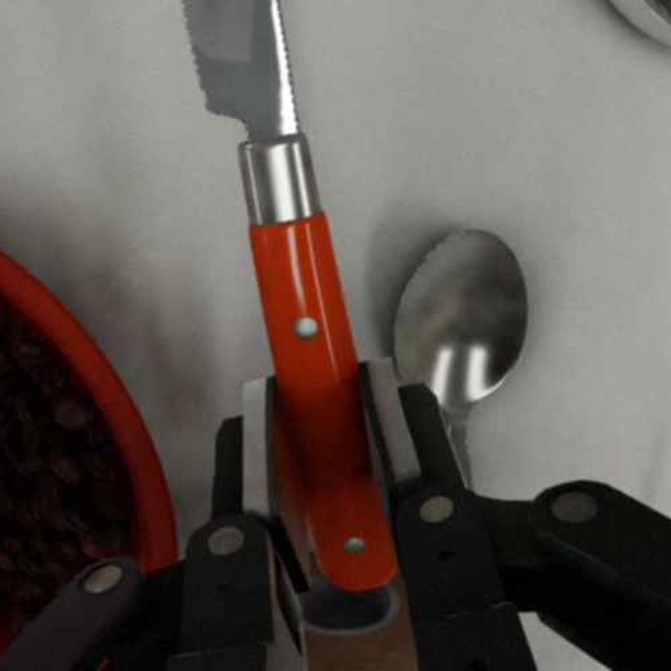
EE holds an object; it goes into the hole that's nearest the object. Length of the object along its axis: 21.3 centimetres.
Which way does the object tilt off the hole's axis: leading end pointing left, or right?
right

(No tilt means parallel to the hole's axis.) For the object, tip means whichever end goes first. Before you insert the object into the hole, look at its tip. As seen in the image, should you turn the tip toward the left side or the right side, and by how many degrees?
The left side, 11 degrees

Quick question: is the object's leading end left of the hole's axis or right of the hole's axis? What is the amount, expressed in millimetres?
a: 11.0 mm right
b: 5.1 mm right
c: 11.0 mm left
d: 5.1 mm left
b

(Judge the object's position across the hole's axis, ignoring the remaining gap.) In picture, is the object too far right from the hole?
Yes

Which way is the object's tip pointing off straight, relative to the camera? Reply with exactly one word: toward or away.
toward

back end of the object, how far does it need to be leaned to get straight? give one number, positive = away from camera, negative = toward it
-13°

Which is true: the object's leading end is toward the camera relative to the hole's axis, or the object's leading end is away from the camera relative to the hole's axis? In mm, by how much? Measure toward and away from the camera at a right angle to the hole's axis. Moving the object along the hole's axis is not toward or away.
toward, 4.8 mm

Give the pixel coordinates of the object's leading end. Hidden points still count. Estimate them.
(365, 582)

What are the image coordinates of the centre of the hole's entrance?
(343, 602)

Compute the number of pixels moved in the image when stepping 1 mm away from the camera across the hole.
3.3

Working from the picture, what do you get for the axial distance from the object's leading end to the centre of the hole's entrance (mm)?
16.4 mm

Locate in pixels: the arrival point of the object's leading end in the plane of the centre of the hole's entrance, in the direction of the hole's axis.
(364, 618)
